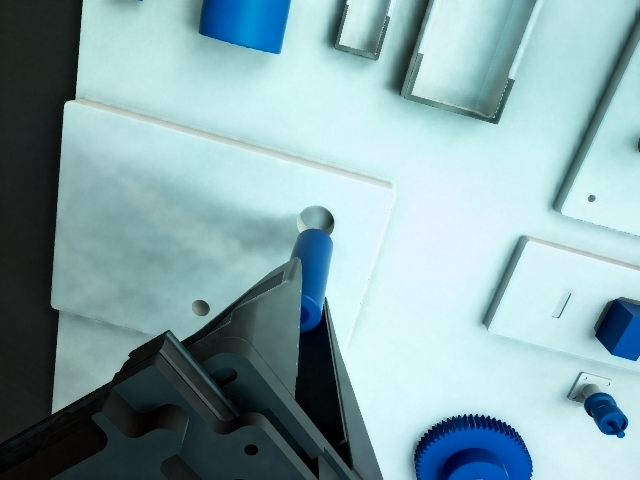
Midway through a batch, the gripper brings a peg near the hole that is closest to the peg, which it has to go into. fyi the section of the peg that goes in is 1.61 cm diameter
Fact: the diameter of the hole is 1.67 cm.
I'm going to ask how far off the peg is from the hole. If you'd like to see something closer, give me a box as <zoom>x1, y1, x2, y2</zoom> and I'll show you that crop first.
<zoom>240, 170, 390, 320</zoom>
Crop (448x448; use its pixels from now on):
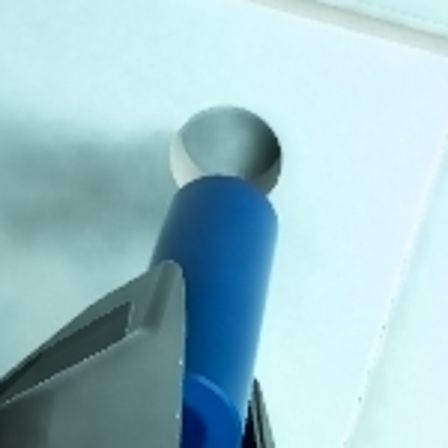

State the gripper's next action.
Tilt the peg's back end 6.9° nearer to the camera, pivoting on its leading end. Move the peg 1.8 mm to the left and 2.9 mm nearer to the camera. Then push it straight in.

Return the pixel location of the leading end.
(222, 224)

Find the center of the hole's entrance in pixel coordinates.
(226, 159)

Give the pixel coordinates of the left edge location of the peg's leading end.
(166, 210)

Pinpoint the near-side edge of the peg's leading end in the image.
(234, 174)

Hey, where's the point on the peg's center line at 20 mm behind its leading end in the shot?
(203, 296)

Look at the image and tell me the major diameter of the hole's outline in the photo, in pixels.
111

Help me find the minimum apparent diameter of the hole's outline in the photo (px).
104

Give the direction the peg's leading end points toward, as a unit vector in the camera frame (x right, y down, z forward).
[0.11, -0.45, 0.89]

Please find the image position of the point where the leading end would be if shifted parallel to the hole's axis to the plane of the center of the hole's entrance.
(232, 180)

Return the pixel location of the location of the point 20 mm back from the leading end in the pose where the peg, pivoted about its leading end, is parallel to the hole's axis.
(208, 280)
